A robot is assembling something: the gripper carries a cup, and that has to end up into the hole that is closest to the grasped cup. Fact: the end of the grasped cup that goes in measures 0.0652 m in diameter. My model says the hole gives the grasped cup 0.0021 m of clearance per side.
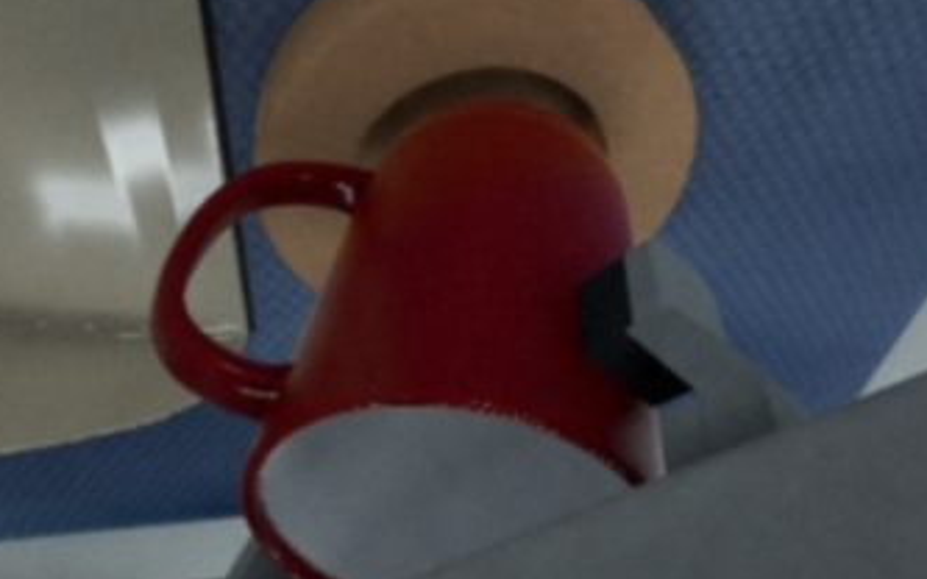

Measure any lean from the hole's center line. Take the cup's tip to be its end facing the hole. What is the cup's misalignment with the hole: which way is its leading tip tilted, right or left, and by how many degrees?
Right, 14 degrees

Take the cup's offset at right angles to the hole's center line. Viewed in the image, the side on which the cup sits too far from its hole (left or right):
Right

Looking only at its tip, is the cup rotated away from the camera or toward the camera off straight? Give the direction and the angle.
Away from the camera, 9°
